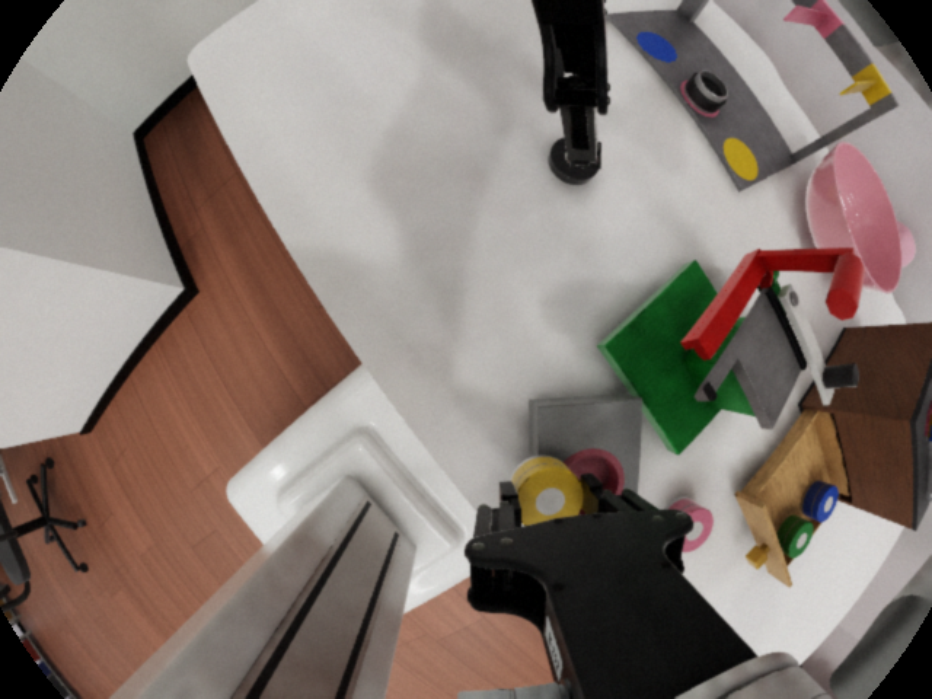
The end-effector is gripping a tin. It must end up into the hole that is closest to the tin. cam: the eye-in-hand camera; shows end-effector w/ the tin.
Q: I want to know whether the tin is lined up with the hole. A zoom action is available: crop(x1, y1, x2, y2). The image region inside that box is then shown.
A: crop(380, 360, 680, 660)
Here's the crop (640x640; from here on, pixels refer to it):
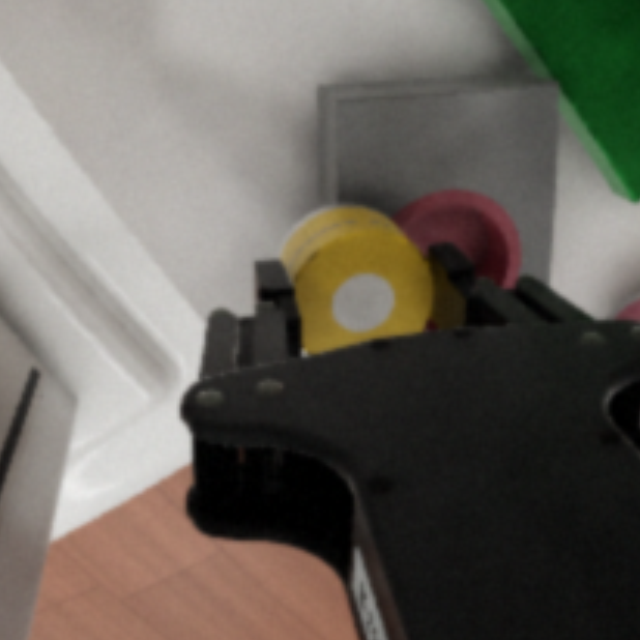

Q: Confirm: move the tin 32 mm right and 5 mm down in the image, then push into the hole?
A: Yes. It's already straight, so go ahead.

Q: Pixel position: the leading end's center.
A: (341,266)

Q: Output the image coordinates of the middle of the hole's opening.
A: (444,271)

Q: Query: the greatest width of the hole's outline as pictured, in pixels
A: 143 px

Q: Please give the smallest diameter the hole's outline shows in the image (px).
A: 119 px

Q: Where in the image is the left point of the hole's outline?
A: (376,276)

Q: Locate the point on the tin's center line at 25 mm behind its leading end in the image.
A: (361,300)

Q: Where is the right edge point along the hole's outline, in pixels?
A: (508,264)

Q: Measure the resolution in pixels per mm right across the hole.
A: 3.2

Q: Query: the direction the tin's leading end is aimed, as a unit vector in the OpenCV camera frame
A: [-0.01, 0.01, 1.00]

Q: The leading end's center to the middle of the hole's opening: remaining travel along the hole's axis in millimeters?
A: 4 mm

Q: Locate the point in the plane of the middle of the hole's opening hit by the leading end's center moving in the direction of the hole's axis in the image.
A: (338,262)
